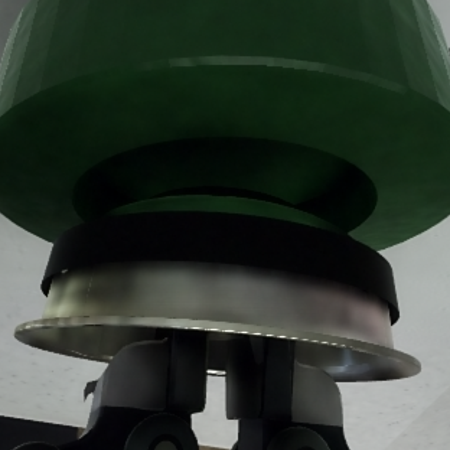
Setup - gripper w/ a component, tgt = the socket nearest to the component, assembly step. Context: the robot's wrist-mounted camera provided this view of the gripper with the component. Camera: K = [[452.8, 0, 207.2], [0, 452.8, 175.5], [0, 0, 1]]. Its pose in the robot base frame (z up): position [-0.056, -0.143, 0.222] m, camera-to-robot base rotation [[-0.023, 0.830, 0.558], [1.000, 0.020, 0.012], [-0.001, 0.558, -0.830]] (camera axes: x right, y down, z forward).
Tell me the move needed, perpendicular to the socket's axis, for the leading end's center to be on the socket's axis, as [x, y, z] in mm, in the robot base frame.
[5.0, 0.3, -2.8]
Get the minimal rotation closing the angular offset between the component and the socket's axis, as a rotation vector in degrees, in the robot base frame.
[-3, 1, 2]
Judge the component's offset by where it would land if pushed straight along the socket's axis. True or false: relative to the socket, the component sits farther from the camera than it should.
False
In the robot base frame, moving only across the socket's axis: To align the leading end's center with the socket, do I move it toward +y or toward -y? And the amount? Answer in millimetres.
0.3 mm +y
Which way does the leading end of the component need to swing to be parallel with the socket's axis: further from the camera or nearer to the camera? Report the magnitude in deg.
1° nearer
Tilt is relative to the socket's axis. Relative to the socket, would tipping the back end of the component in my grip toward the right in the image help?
Yes
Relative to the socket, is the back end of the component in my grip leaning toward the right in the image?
No
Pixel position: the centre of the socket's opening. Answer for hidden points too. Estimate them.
(222, 214)
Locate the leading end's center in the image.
(222, 224)
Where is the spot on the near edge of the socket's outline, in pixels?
(222, 136)
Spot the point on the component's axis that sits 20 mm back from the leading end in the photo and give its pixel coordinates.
(216, 307)
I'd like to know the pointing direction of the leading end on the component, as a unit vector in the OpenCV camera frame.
[0.08, -0.88, 0.46]
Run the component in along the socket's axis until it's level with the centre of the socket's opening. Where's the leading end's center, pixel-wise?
(222, 205)
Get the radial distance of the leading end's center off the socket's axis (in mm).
5.7
